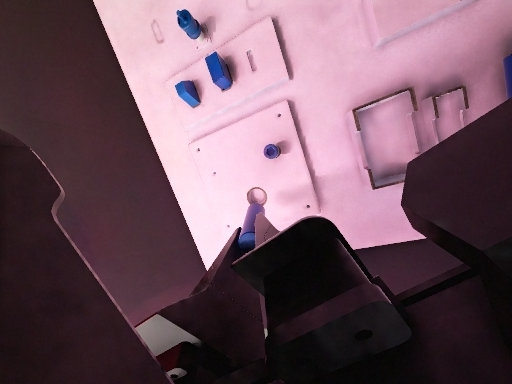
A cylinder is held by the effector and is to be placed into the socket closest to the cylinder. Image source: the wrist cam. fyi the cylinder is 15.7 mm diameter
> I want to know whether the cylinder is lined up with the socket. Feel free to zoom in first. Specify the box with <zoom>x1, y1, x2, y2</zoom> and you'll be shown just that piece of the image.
<zoom>200, 160, 300, 260</zoom>
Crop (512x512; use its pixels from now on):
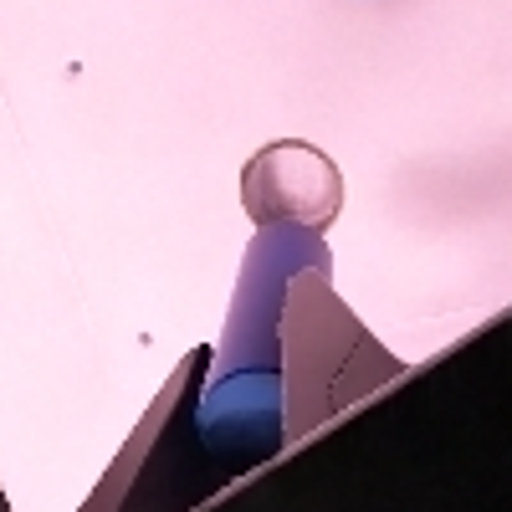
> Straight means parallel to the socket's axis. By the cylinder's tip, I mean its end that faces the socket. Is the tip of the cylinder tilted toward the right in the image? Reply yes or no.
no
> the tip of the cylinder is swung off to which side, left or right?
left
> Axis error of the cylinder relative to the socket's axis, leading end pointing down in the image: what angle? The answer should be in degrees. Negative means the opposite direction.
-3
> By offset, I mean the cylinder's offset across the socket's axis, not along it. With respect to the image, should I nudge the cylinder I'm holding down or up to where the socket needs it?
up
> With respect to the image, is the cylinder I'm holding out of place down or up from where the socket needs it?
down
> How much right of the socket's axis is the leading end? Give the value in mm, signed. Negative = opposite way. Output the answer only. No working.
8
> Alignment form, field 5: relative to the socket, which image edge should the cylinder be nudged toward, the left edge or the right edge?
Left edge
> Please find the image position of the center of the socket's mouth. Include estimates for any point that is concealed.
(291, 191)
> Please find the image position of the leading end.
(287, 262)
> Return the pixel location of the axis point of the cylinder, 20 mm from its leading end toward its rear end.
(279, 316)
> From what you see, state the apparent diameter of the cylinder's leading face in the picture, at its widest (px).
93 px
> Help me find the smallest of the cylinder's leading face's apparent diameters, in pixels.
85 px
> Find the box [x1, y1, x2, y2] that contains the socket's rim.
[248, 146, 336, 235]
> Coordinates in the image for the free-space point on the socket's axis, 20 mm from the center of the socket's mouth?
(264, 219)
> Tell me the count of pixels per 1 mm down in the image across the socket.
4.7
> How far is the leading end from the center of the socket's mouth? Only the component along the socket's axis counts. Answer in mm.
Unclear from this far: probably 29 to 48 mm. A closer look would settle it.
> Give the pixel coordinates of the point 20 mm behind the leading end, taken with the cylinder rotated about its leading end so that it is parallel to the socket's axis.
(252, 307)
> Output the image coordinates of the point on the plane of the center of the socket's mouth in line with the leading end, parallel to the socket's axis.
(328, 211)
